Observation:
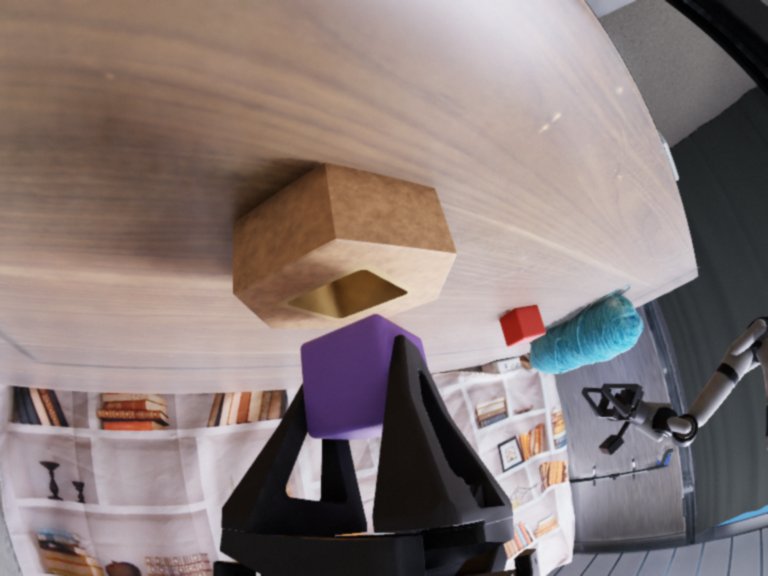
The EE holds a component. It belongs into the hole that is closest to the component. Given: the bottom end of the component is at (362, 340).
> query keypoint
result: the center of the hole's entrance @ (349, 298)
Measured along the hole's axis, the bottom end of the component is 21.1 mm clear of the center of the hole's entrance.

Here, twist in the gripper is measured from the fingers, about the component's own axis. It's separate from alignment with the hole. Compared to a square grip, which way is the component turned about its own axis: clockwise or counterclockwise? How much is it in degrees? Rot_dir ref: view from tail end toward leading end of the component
0 degrees
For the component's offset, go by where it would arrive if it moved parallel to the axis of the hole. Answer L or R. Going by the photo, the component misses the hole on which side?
R
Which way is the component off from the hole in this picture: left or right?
right
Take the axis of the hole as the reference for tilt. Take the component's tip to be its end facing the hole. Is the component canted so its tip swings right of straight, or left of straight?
Right
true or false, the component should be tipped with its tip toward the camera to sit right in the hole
true
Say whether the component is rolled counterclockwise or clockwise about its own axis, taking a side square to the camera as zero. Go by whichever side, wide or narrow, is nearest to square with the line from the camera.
counterclockwise
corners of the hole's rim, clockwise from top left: (284, 303), (363, 268), (410, 292), (340, 319)
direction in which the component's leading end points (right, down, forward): [-0.17, -0.85, 0.50]
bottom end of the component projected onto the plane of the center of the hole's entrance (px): (354, 297)
